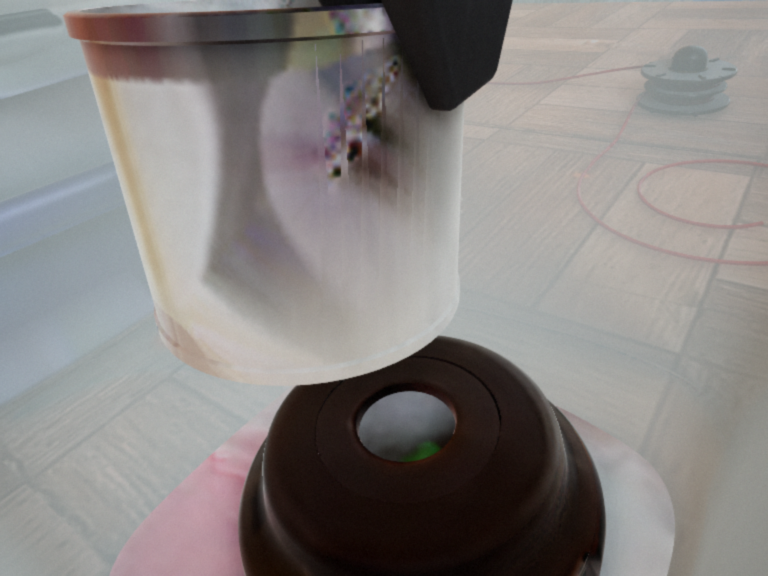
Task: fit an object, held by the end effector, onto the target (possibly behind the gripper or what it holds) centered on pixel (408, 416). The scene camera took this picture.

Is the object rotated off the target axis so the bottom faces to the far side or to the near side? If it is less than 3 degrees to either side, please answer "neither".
Near side

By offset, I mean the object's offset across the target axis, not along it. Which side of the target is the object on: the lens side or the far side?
the far side

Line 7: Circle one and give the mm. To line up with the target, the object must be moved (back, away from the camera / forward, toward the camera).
Forward, toward the camera, 17.0 mm

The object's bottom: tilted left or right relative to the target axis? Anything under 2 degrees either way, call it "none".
Left
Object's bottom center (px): (311, 289)
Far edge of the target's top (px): (390, 346)
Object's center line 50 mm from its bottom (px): (283, 34)
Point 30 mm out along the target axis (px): (394, 308)
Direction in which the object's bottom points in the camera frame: [0.03, 0.87, 0.50]

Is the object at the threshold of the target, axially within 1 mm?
No
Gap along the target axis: 26.0 mm
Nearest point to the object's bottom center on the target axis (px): (396, 324)
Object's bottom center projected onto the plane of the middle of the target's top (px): (331, 376)
